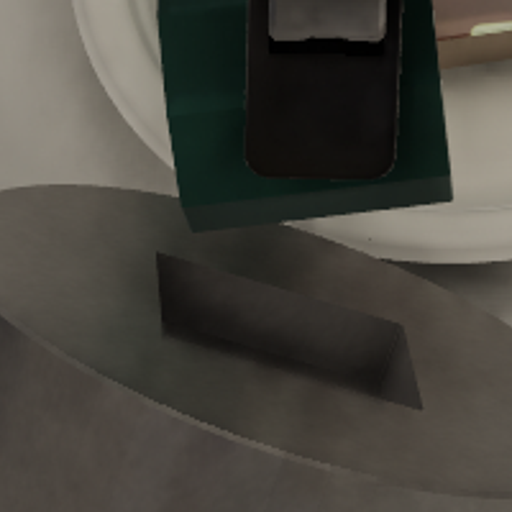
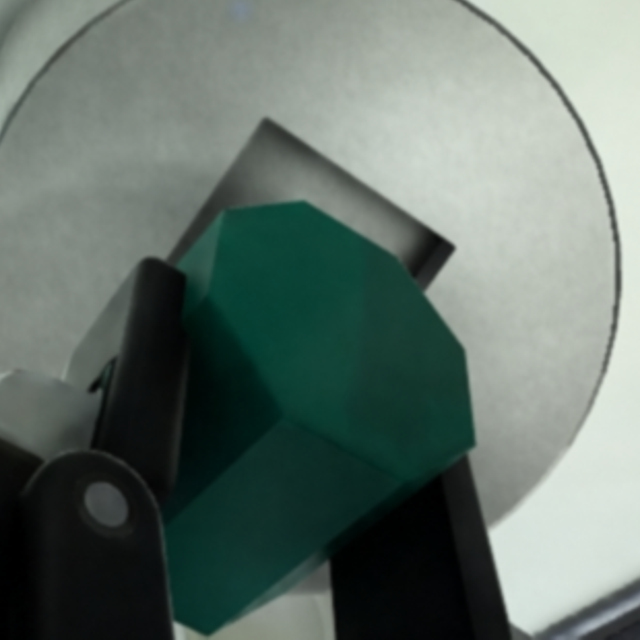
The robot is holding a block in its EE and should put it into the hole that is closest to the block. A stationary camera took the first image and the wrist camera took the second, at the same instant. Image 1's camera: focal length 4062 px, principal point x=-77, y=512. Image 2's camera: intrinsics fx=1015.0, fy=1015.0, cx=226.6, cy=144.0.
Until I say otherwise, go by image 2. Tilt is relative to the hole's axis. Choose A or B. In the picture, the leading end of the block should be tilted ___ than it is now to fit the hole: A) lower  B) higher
A

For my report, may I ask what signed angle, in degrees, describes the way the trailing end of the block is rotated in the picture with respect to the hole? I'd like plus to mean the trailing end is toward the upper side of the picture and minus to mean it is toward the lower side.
-28°

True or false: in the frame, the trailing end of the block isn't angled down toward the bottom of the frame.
False

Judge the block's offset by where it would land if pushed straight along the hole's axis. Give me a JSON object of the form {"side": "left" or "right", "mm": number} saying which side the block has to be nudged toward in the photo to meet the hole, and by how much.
{"side": "right", "mm": 4}

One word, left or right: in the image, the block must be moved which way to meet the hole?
right

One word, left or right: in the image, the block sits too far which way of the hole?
left

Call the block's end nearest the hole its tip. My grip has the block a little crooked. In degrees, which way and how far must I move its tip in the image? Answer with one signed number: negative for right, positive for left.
5°

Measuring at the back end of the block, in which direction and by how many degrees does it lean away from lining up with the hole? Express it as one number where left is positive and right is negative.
+5°

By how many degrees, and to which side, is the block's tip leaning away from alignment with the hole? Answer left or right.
5 degrees, right
